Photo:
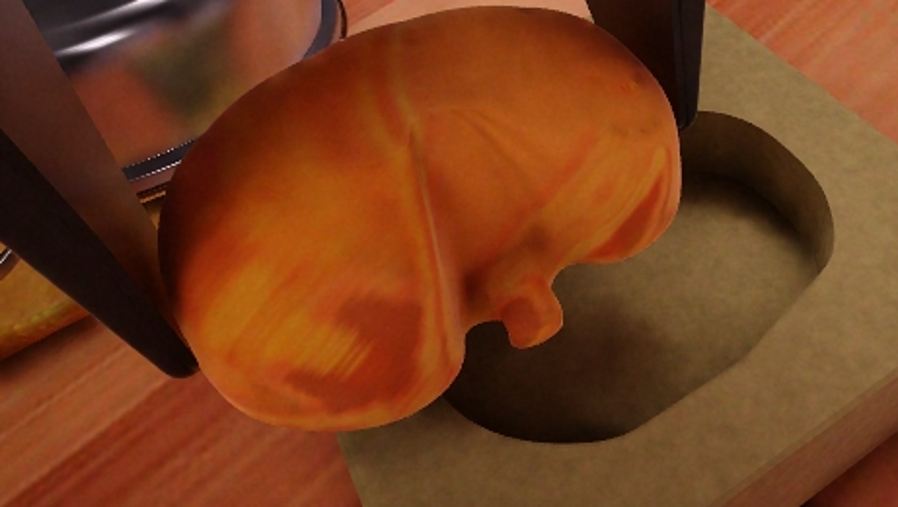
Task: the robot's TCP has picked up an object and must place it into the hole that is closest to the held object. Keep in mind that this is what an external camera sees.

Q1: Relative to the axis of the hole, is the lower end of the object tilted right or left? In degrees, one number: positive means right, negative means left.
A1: 1.3
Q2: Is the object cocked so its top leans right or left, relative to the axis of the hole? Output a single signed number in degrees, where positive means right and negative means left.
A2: -1.3
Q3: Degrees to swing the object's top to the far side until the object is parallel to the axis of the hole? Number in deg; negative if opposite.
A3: -2.1
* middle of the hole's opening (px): [623, 243]
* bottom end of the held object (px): [451, 222]
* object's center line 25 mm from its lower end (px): [397, 72]
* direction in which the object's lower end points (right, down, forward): [0.08, 0.72, 0.69]
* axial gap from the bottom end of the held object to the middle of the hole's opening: 12 mm
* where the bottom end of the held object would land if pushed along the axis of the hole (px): [468, 277]
